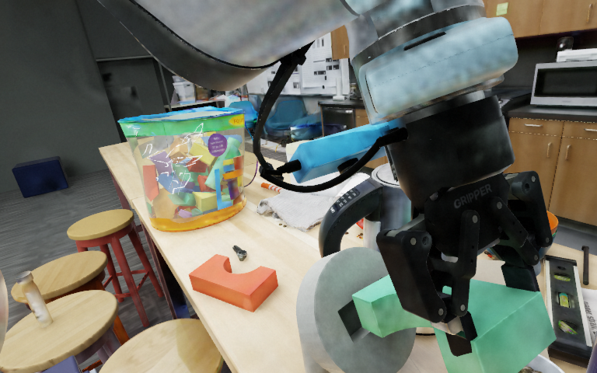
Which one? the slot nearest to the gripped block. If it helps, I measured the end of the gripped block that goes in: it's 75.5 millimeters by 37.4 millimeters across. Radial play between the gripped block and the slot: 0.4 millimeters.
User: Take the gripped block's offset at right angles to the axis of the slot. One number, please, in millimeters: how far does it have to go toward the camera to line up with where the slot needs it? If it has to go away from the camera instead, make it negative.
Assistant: +13.7 mm

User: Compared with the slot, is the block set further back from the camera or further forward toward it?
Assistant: Further back

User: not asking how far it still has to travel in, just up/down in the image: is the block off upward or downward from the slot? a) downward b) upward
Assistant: b

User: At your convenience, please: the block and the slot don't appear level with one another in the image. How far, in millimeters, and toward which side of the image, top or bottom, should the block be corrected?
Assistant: Toward the bottom, 11.9 mm

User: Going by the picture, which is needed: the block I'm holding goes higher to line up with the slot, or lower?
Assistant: lower

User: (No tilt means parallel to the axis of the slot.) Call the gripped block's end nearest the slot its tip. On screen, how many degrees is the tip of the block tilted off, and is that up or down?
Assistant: 15°, up

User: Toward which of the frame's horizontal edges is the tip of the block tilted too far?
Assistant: Toward the top edge

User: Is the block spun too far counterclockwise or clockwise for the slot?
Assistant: Clockwise

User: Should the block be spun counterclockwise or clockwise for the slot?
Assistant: Counterclockwise

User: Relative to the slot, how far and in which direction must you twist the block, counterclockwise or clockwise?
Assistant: Twist it 3° counterclockwise.

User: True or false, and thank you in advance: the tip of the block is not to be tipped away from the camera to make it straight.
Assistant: True

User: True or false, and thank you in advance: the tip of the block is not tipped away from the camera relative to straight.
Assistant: False

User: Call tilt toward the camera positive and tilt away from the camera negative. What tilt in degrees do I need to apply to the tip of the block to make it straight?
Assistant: +6°
